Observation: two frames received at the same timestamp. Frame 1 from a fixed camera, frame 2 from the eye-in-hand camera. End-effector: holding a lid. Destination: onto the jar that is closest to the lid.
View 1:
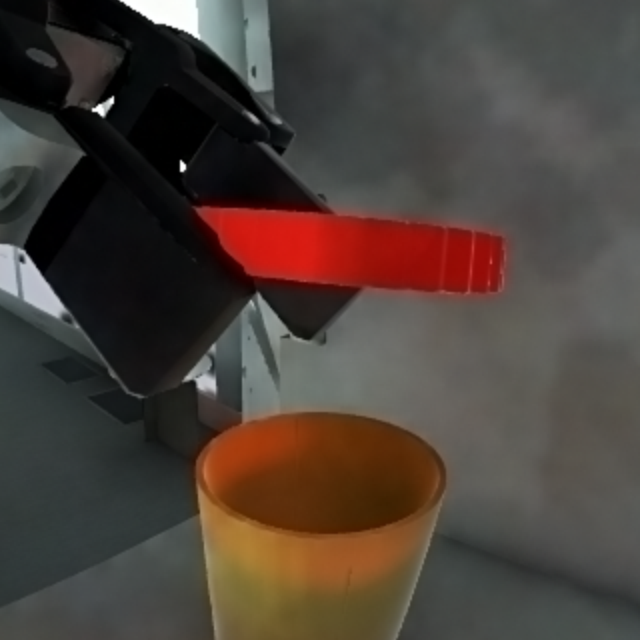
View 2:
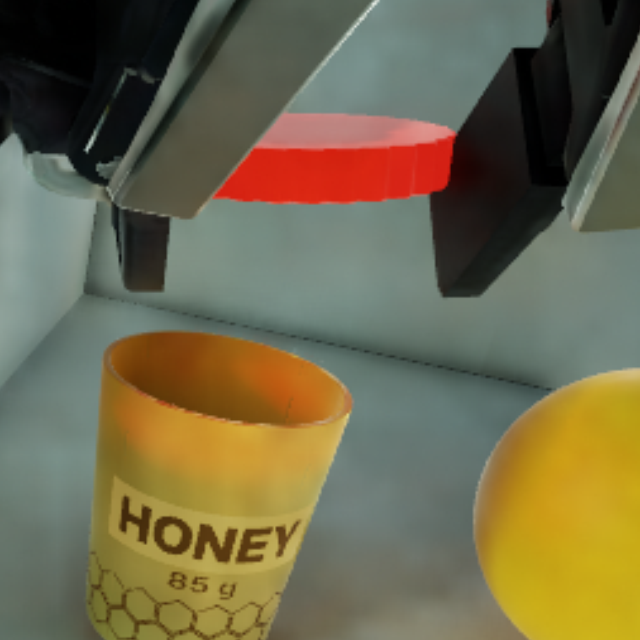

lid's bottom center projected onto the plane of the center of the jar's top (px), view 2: (250, 371)
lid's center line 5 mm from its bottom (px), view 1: (338, 239)
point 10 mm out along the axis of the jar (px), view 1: (325, 412)
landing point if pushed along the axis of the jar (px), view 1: (326, 479)
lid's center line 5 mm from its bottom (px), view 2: (296, 145)
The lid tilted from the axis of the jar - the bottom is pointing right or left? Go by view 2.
right
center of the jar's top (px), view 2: (227, 374)
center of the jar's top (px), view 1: (322, 463)
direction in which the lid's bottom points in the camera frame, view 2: [0.01, 0.91, 0.41]
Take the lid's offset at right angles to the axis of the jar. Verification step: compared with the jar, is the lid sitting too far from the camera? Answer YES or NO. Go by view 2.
YES
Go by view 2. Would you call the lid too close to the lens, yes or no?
No
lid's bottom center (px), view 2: (294, 176)
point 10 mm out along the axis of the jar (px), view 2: (239, 321)
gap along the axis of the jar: 35.3 mm
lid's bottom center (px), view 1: (335, 272)
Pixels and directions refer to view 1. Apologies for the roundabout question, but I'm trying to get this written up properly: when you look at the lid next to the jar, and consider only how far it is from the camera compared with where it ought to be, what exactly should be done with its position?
Move it farther from the camera
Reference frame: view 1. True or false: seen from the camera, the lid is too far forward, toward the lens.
True
